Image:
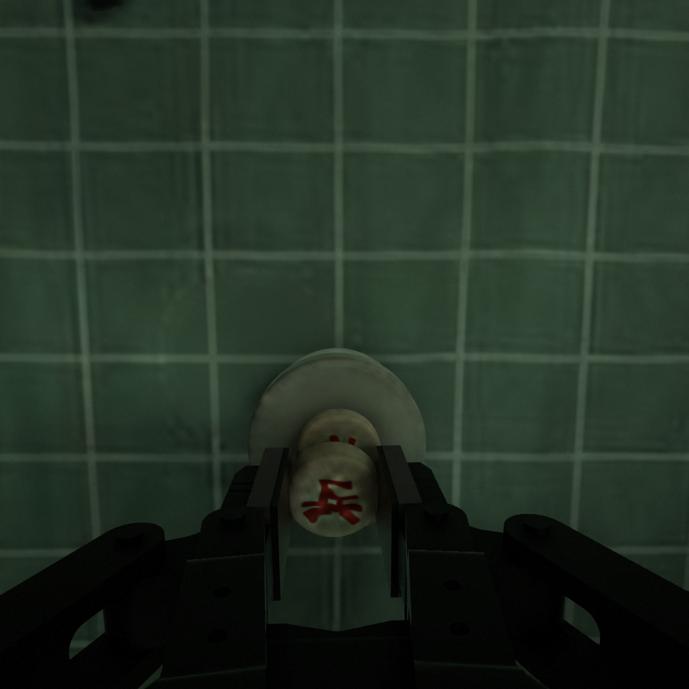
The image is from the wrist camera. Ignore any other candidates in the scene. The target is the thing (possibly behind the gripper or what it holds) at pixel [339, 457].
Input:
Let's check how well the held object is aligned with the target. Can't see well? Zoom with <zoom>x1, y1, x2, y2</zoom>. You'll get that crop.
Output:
<zoom>210, 410, 390, 590</zoom>
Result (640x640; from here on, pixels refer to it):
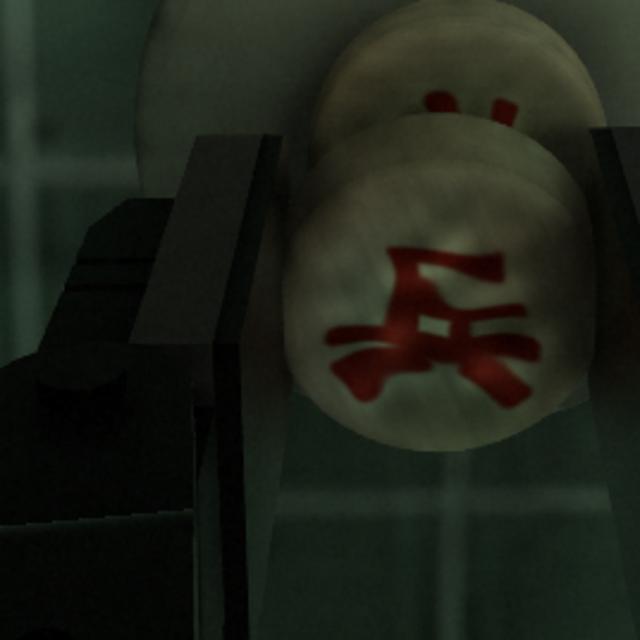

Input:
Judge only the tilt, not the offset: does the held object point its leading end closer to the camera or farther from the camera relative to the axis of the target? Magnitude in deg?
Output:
11 deg closer

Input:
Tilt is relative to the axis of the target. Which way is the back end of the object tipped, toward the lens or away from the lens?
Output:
Away from the lens

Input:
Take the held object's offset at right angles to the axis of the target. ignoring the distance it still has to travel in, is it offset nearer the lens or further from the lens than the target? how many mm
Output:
further from the lens, 4.5 mm

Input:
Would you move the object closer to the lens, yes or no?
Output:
Yes

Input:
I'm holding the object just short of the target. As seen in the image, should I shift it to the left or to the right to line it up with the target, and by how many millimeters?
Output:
To the right, 1.7 mm

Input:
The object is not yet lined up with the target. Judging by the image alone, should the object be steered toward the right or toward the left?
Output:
Toward the right
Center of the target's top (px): (459, 170)
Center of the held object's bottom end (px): (438, 246)
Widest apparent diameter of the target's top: 304 px
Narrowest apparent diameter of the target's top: 290 px
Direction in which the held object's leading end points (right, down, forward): [-0.03, -0.31, 0.95]
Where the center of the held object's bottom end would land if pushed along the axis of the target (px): (438, 223)
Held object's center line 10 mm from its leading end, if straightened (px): (437, 295)
